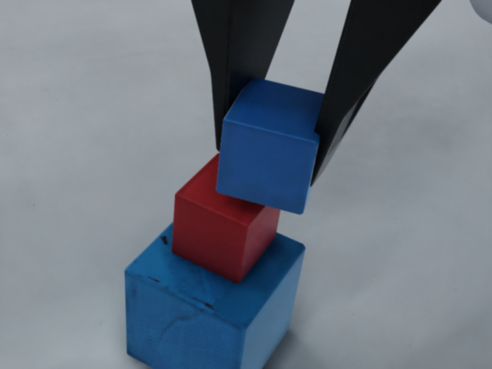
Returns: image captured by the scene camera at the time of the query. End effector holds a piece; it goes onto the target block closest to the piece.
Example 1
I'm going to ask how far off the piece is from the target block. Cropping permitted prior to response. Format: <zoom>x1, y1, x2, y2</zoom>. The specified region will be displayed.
<zoom>140, 30, 420, 310</zoom>
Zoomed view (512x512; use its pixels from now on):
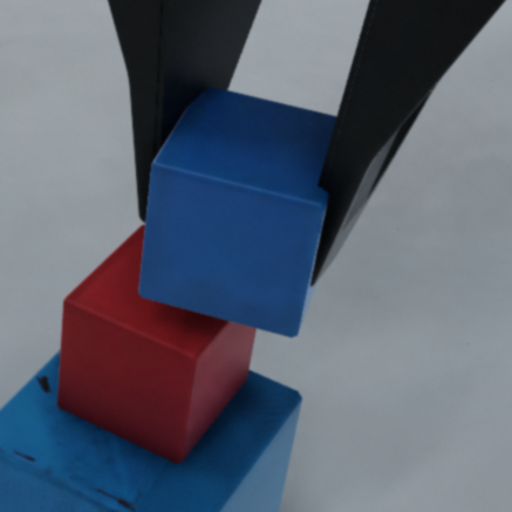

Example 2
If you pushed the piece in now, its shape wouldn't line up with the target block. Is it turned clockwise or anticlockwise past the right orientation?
It's turned anticlockwise past it.

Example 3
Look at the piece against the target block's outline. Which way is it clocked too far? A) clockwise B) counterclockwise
B

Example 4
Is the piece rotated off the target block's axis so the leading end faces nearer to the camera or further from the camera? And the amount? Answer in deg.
0 degrees

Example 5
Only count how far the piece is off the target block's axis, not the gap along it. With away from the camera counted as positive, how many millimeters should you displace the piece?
3.9 mm

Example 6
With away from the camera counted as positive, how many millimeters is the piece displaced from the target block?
-3.9 mm

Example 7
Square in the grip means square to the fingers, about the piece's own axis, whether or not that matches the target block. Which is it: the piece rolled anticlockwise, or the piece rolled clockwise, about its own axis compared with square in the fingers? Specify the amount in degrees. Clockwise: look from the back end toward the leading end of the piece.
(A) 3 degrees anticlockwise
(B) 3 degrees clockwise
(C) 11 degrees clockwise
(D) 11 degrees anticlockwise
D

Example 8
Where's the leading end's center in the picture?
[237, 272]

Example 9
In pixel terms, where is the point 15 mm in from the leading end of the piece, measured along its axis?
[247, 206]

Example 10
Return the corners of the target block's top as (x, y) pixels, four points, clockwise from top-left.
[60, 298], [142, 221], [269, 273], [195, 358]

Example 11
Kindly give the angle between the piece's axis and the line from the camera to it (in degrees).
53

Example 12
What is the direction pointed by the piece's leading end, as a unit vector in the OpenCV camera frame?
[-0.10, 0.78, 0.62]

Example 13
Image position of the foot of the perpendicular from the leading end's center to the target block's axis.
[171, 251]

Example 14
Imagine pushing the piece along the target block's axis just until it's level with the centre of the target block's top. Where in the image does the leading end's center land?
[231, 307]
